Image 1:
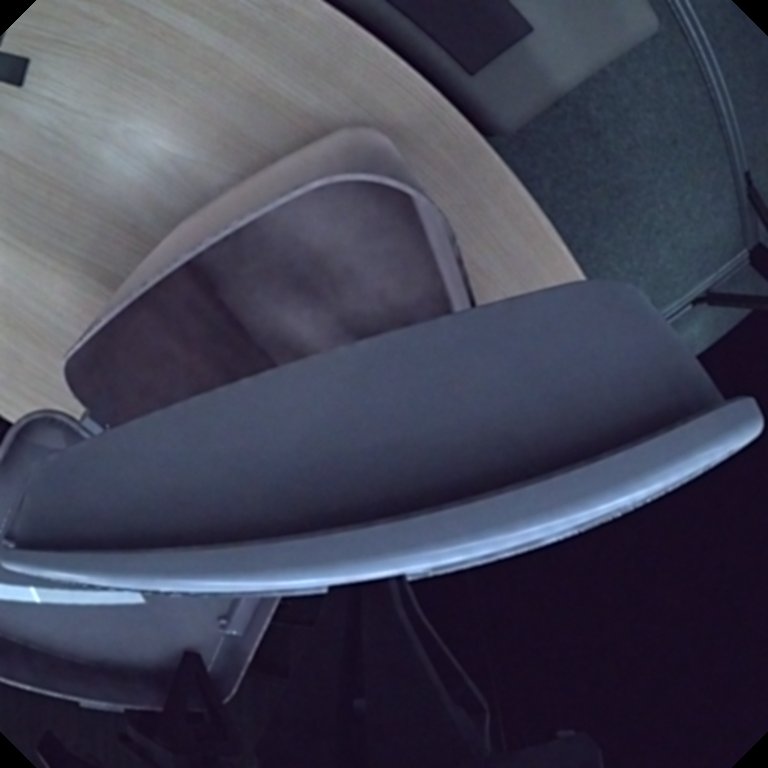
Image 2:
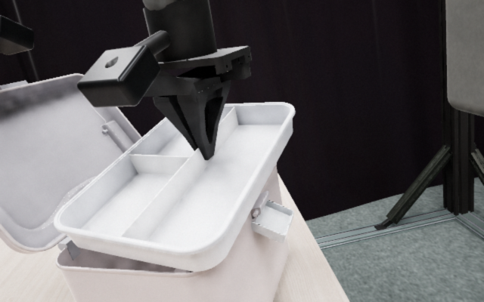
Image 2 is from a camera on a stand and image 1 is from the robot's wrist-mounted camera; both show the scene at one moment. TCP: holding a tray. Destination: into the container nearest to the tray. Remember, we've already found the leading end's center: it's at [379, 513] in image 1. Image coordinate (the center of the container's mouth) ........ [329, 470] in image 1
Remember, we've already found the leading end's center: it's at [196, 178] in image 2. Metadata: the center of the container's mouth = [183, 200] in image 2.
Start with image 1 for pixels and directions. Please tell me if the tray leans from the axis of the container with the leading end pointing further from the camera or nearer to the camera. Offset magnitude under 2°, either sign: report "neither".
nearer

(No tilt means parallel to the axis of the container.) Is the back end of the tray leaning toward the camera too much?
No

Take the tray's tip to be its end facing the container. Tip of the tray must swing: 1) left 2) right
2

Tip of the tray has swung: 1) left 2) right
1

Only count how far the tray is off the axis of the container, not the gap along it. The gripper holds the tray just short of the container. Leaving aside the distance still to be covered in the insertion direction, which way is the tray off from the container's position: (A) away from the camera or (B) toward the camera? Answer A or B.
B

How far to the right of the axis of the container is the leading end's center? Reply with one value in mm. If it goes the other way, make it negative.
20.6

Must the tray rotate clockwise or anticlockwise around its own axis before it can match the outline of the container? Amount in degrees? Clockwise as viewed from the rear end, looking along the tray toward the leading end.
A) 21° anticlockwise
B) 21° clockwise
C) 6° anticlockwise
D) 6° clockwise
C
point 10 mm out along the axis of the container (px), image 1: [329, 490]
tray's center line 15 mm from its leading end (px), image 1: [386, 550]
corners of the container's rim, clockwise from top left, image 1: [48, 375], [414, 144], [519, 507], [312, 547]
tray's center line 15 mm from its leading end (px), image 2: [192, 165]
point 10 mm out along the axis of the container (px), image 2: [180, 191]
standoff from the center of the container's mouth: 24.6 mm
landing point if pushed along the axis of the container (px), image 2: [202, 200]
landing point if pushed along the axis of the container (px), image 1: [377, 460]

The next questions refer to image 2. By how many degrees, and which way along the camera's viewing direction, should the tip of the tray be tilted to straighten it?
11° toward the camera

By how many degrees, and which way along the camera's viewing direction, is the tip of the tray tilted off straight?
11° away from the camera
